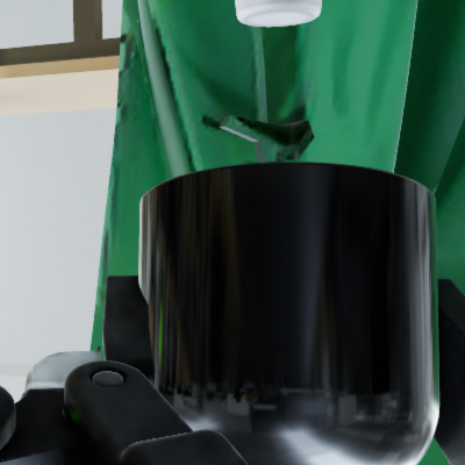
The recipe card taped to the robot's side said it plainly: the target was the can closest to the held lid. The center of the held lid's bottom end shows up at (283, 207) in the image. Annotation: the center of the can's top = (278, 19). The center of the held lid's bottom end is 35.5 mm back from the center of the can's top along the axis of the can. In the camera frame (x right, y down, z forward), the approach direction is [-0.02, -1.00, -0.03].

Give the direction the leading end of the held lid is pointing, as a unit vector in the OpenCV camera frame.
[0.05, -0.97, 0.22]

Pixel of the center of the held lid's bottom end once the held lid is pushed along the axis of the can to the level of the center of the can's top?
(280, 15)

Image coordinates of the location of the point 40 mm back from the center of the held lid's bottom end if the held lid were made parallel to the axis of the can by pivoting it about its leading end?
(285, 420)

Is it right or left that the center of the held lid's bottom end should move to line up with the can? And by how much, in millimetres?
left, 0.4 mm

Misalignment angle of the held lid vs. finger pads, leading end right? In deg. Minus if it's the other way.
2

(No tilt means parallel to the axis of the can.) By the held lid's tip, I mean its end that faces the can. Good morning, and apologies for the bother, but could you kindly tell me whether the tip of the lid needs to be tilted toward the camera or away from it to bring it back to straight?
Toward

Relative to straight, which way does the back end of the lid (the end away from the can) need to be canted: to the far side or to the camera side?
Far side

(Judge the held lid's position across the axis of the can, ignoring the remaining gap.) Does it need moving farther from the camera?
Yes.

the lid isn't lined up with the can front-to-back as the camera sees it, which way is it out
forward, toward the camera

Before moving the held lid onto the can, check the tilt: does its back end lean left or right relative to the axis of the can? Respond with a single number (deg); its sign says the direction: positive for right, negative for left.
-1

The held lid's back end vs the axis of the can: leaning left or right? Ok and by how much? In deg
left, 1°
